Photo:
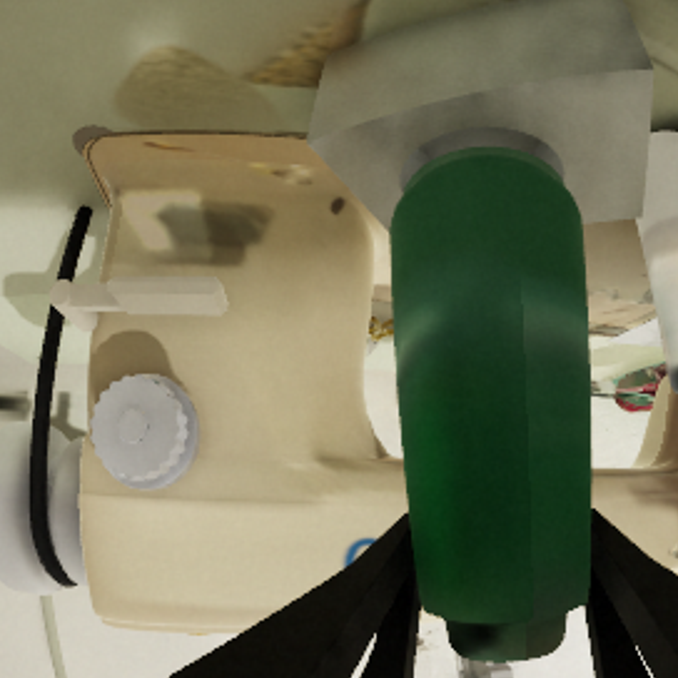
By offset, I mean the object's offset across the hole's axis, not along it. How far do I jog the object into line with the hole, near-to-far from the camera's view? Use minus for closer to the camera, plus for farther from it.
+15 mm
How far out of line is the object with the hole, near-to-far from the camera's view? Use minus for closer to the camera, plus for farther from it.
-15 mm
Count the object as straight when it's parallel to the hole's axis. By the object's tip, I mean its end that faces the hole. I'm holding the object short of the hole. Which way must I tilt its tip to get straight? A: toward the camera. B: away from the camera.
A
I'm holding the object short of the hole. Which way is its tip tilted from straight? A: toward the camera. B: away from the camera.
B
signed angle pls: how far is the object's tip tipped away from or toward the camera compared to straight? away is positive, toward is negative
+5°
